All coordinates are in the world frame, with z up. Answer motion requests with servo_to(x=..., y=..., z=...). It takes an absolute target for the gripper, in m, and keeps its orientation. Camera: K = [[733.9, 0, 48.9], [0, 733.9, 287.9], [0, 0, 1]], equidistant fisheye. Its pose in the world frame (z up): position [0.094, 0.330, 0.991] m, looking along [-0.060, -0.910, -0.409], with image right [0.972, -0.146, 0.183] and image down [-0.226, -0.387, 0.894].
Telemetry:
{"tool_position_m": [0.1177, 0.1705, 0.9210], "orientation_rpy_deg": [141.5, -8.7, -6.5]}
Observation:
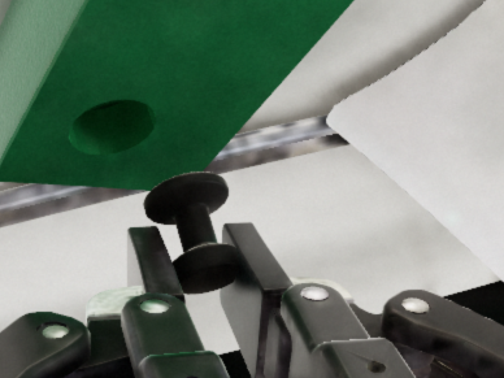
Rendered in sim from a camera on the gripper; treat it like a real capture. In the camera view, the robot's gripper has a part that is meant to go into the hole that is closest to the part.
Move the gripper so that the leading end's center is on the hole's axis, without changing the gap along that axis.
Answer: servo_to(x=0.1051, y=0.1788, z=0.9210)
